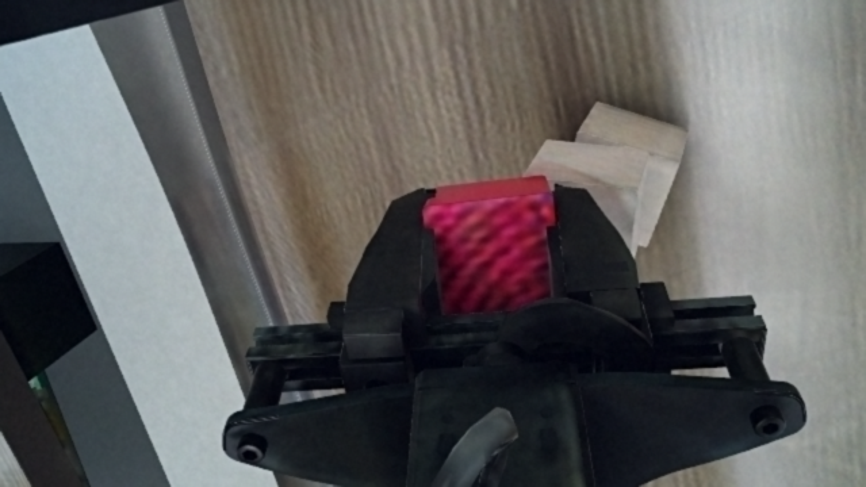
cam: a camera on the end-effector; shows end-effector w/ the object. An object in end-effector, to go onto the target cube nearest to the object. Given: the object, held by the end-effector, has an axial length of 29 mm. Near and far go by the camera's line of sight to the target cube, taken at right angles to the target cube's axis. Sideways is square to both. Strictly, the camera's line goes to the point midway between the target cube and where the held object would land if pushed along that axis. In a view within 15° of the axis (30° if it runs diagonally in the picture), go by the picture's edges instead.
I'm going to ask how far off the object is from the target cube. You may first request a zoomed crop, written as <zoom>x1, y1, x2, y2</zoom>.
<zoom>280, 0, 680, 400</zoom>
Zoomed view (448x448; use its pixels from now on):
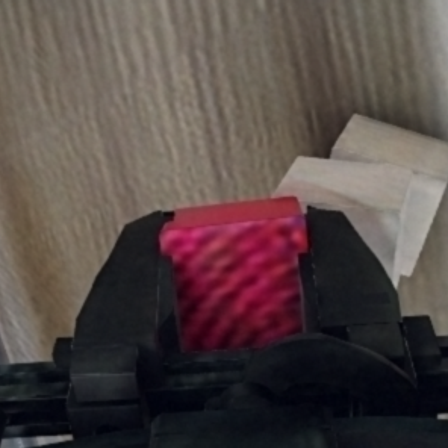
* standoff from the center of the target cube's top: 13.0 mm
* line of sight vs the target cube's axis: 27.5 deg
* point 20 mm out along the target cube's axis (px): [311, 301]
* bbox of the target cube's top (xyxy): [265, 196, 400, 326]
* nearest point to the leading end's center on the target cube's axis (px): [318, 286]
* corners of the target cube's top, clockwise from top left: [269, 196], [400, 212], [387, 326], [265, 306]
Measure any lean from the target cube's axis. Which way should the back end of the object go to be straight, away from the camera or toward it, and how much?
Away from the camera, 18.8 degrees.
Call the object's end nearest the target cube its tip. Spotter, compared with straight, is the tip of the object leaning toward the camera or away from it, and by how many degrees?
Away from the camera, 18.8°
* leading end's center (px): [241, 264]
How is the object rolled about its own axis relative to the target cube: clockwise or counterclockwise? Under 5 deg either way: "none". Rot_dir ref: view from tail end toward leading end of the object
counterclockwise
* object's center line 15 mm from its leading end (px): [240, 279]
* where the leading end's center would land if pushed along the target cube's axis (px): [255, 241]
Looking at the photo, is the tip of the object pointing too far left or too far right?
It's pointing too far left.
